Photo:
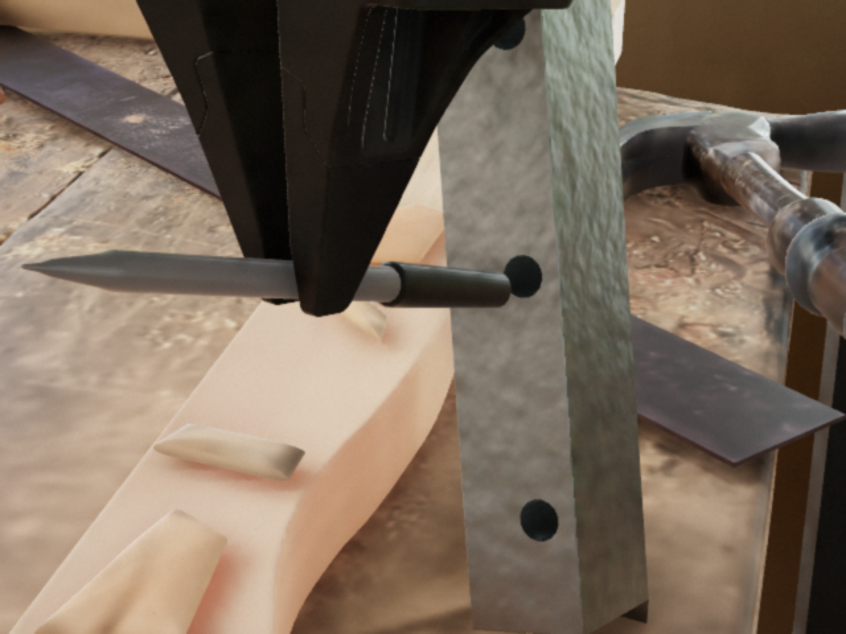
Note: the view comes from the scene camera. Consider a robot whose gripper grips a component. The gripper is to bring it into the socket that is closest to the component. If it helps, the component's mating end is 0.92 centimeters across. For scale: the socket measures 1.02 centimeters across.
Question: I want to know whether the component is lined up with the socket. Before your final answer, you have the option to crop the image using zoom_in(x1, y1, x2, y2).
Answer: zoom_in(360, 130, 590, 360)
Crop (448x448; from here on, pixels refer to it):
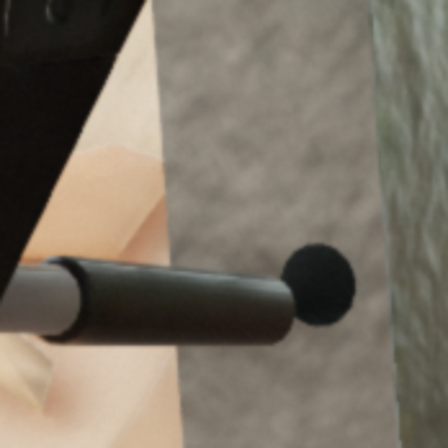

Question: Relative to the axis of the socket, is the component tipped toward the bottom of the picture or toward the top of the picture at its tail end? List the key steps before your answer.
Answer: Leading end at [272, 311]
30 mm back along its center line: [124, 303]
If it were straight, that would be at [148, 333]
The difference has a component of 33.3 px toward the top of the picture
At about 8.97 px/mm, that's 33.3 / 8.97 = 3.7 mm
Its tail end leans asin(3.7 / 30) = 7° that way, so its leading end points toward the bottom of the picture
Answer: up

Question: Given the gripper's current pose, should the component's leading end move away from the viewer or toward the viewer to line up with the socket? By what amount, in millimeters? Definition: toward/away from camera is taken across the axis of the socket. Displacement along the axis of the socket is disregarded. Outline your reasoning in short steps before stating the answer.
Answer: Leading end at [272, 311], socket at [318, 285]
Gap along the axis ≈ 20.1 mm
Pushed straight in, it lands at [348, 297]
Its miss has a component of 27.5 px toward the viewer
Scale that way ≈ 7.28 px/mm
Offset = 27.5 / 7.28 = 3.8 mm
Answer: away, 3.8 mm

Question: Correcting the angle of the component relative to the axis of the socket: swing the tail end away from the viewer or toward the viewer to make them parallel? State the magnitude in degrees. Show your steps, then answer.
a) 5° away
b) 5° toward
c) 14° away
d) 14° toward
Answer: If it were straight, the component would be seen about 28° from end-on
It's seen about 33° from end-on
Its tail end leans 33 - 28 = 5° away from the viewer, so its leading end points toward the viewer
Answer: b
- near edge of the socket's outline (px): [355, 278]
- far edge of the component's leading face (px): [243, 316]
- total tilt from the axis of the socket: 9°
